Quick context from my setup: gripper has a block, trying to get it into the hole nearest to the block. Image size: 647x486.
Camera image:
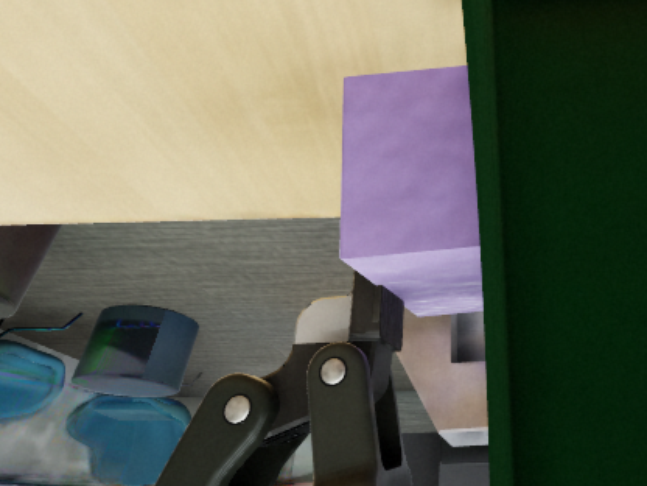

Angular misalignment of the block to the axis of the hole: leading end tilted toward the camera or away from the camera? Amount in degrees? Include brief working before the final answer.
Leading end at (470, 254)
50 mm back along its center line: (453, 200)
If it were straight, that would be at (447, 158)
The difference has a component of 38.4 px toward the camera
At about 3.32 px/mm, that's 38.4 / 3.32 = 11.6 mm
Its rear end leans asin(11.6 / 50) = 13° that way, so its leading end points away from the camera
So: 13 degrees away

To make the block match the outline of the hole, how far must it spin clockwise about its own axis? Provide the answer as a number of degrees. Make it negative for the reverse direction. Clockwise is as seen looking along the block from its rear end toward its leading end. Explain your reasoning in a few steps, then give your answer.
Across its leading end, its midline runs from (415, 260) to (525, 249)
Matched to the hole, that would run from (414, 258) to (525, 251)
So it's rolled about 2° counterclockwise
So: 2

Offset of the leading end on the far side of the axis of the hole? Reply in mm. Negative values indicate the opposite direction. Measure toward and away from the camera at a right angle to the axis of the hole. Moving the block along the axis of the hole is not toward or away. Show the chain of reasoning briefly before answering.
Leading end at (470, 254), hole at (507, 300)
Gap along the axis ≈ 7.8 mm
Pushed straight in, it lands at (472, 265)
Its miss has a component of 41.3 px away from the camera
Scale that way ≈ 2.72 px/mm
Offset = 41.3 / 2.72 = 15.2 mm
So: 15.2

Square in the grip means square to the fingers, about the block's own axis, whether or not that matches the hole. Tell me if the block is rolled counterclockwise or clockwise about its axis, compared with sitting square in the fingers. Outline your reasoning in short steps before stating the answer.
Across its leading end, its midline runs from (415, 260) to (525, 249)
Square in the fingers, that would run from (414, 257) to (525, 252)
So it's rolled about 3° counterclockwise
So: Counterclockwise
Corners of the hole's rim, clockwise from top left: (450, 253), (558, 245), (573, 355), (450, 363)
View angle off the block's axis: 15 degrees
